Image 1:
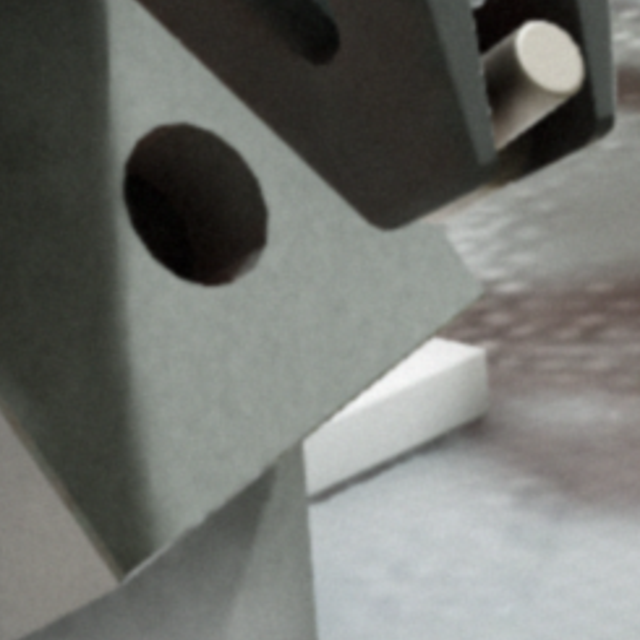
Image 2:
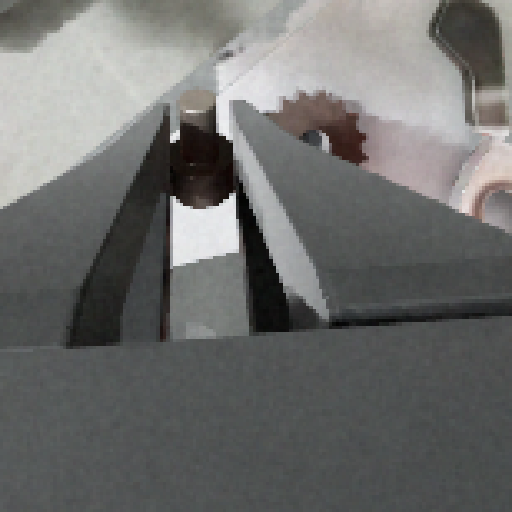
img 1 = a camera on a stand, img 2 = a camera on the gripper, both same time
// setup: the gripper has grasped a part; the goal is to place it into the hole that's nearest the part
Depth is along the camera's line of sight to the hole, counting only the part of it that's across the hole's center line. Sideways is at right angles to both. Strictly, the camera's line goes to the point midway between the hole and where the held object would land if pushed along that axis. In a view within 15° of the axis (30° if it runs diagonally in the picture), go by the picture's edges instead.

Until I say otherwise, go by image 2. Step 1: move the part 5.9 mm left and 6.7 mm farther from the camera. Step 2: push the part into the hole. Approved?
Not yet. That move goes the wrong way. Tilt the part's tail end 5° farther from the camera, pivoting on its leading end. Move the part 5.9 mm left and 6.7 mm closer to the camera. Then guide it straight in.
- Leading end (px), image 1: [418, 156]
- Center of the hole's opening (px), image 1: [196, 204]
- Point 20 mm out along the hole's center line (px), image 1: [325, 127]
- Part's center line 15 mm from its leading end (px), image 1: [518, 81]
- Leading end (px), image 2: [202, 183]
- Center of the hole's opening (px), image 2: [185, 358]
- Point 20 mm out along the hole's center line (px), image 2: [178, 278]
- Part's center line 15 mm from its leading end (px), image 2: [198, 120]
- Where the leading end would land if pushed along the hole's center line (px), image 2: [211, 324]
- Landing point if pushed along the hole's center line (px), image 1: [186, 291]
